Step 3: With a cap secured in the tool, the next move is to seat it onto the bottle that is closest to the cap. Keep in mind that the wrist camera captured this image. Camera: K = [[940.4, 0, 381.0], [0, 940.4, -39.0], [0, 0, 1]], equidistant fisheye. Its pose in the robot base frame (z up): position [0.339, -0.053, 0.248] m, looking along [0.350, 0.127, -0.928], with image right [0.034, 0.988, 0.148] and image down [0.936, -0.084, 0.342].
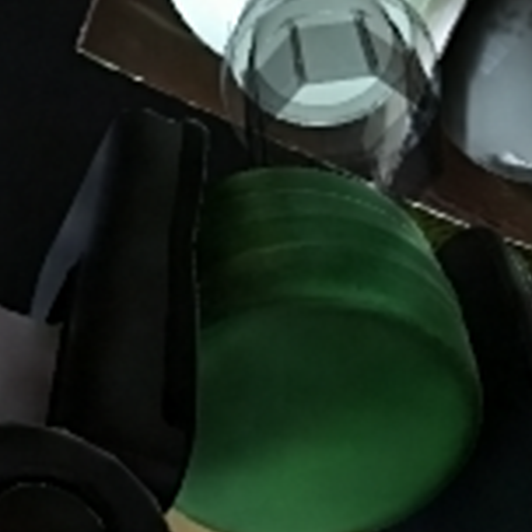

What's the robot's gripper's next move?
Tilt the cap's rear end 3.1° left and 3.8° farther from the camera, pivoting on its leading end. Move the cap 7.8 mm right. Then push it straight on.

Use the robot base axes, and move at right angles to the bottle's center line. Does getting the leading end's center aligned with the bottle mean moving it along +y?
Yes

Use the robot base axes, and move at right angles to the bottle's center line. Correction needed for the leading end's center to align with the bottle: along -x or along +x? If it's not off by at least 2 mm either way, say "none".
none

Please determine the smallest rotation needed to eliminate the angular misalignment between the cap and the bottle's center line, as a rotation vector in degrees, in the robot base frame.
[3, 4, 0]

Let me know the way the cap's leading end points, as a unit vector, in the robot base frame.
[0.07, -0.05, -1.00]

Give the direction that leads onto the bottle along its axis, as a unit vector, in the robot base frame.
[0.00, 0.00, -1.00]
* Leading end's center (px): (283, 294)
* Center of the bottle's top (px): (347, 153)
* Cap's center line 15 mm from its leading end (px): (306, 417)
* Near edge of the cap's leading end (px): (257, 160)
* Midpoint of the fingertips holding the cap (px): (272, 254)
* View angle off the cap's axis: 36.4°
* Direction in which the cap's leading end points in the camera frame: [-0.19, -0.27, 0.94]
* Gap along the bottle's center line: 21.1 mm
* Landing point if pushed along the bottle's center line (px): (270, 160)
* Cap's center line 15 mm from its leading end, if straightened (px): (297, 428)
